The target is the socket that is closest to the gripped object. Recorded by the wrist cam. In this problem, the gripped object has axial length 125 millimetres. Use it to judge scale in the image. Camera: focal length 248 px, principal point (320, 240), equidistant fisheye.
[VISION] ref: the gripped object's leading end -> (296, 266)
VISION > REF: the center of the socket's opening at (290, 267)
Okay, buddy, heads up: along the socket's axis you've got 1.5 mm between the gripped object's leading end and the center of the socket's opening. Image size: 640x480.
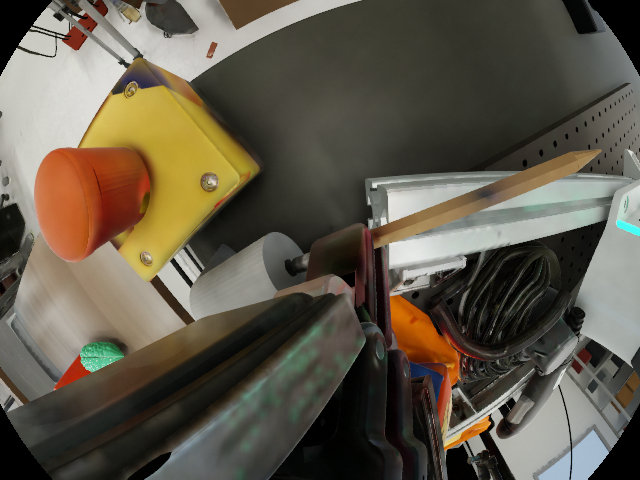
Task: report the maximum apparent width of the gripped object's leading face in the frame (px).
17 px

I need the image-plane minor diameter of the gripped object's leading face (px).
10 px

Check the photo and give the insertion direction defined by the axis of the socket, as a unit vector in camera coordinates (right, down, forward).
[-0.82, 0.44, 0.37]

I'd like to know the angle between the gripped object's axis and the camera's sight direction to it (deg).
53.8 deg

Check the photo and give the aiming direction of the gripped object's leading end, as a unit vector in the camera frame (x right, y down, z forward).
[-0.81, 0.32, 0.48]

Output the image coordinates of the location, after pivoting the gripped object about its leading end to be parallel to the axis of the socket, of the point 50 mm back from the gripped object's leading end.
(411, 207)

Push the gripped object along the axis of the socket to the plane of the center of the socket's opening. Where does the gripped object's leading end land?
(293, 267)

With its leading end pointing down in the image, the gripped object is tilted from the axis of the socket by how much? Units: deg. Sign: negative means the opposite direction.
-6.1

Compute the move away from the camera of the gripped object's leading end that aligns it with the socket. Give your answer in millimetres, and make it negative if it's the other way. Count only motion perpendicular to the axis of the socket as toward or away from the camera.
-1.9

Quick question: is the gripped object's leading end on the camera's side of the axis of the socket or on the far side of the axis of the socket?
far side

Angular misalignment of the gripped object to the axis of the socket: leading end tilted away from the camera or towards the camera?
away
